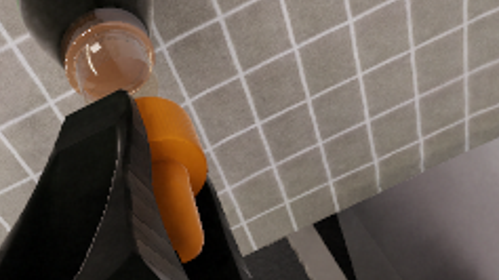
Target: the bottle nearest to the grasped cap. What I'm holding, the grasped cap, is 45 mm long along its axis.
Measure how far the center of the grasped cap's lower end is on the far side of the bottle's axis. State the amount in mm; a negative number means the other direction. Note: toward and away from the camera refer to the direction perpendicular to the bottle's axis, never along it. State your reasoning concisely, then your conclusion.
Leading end at (140, 139), bottle at (112, 68)
Gap along the axis ≈ 37.8 mm
Pushed straight on, it lands at (114, 72)
Its miss has a component of 4.5 px away from the camera
Scale that way ≈ 2.46 px/mm
Offset = 4.5 / 2.46 = 1.8 mm
=> 1.8

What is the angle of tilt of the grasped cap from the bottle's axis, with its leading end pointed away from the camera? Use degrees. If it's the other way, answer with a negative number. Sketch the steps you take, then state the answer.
Leading end at (140, 139)
30 mm back along its center line: (169, 211)
If it were straight, that would be at (167, 211)
The difference has a component of 0.6 px away from the camera
At about 2.62 px/mm, that's 0.6 / 2.62 = 0.2 mm
Its tail end leans asin(0.2 / 30) = 0° that way
=> 0

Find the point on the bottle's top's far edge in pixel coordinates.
(123, 97)

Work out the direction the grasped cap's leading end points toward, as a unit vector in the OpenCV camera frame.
[-0.24, -0.62, 0.75]

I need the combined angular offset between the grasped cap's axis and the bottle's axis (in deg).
1 deg
